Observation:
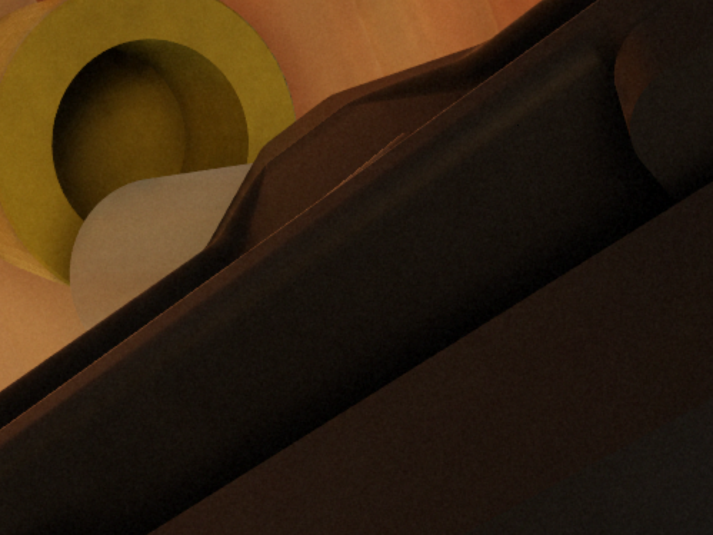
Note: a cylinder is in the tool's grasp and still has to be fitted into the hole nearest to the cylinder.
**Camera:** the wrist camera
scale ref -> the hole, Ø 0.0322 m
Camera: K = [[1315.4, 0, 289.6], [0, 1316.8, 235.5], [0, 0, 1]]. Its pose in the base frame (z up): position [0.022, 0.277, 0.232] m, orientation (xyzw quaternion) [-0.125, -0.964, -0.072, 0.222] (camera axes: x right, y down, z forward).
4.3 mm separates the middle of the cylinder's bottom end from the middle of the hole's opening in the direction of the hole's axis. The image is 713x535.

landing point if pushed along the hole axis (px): [149, 270]

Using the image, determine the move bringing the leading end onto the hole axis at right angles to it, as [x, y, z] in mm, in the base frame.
[-5.5, -18.8, 0.0]
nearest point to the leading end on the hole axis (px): [163, 145]

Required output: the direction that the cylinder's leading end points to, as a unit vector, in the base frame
[0.09, 0.09, -0.99]

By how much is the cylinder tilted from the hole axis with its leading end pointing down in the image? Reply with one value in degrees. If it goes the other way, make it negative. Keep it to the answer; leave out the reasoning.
+7
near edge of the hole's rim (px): [53, 123]

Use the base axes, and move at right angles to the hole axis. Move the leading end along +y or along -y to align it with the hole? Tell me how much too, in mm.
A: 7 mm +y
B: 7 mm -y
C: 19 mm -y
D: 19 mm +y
C
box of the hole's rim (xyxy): [52, 39, 248, 248]
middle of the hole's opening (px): [153, 144]
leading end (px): [159, 274]

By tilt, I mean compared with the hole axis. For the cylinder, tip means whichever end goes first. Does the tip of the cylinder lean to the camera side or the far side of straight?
It leans to the camera side, by 3°.

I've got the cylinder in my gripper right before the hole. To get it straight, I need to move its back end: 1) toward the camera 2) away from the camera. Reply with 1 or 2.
1

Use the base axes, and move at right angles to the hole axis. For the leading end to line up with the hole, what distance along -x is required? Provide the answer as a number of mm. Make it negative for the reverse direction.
+5
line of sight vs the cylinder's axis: 25°
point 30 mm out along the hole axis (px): [233, 149]

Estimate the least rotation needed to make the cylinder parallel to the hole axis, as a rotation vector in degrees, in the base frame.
[-5, 5, 0]
